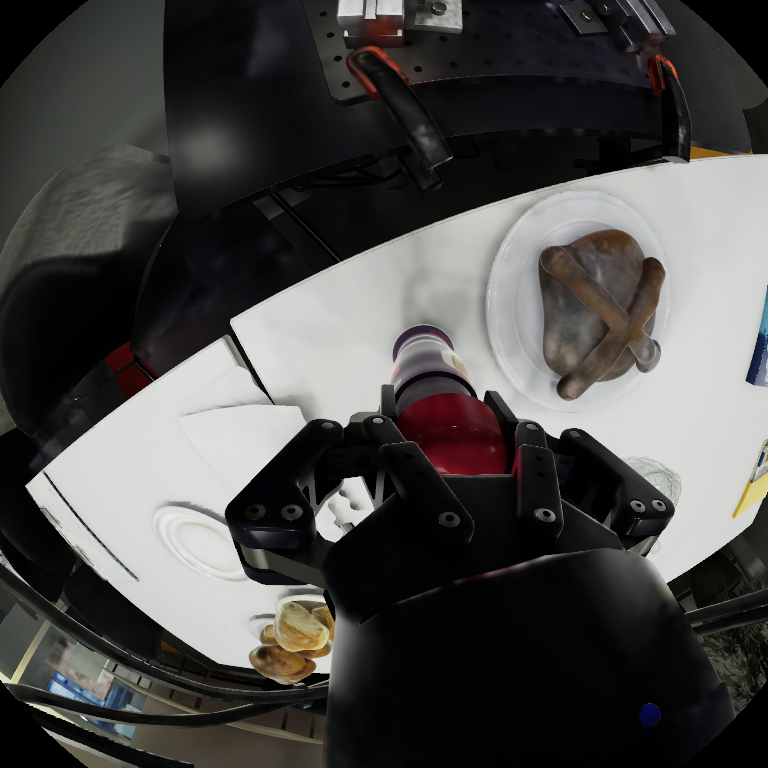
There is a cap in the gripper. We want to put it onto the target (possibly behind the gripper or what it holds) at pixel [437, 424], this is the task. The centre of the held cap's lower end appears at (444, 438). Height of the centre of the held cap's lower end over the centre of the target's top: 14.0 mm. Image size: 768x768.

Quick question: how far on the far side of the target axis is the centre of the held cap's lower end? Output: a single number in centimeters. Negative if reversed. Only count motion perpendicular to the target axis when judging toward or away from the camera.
-0.03
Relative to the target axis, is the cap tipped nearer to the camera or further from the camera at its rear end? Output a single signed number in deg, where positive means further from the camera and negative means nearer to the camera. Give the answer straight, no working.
8
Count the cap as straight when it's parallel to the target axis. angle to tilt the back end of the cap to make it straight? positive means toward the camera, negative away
+8°
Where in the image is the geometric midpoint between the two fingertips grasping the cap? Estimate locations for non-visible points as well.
(438, 401)
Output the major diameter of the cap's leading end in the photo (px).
110 px
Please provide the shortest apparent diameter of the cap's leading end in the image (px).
81 px
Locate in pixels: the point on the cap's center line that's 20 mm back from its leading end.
(450, 469)
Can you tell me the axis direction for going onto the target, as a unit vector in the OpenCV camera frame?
[0.04, -0.40, 0.91]
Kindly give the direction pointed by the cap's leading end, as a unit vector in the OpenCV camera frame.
[0.02, -0.53, 0.85]
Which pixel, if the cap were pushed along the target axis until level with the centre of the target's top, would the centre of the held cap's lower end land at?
(441, 422)
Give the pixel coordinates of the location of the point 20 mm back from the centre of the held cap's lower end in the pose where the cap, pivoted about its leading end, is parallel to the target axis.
(450, 464)
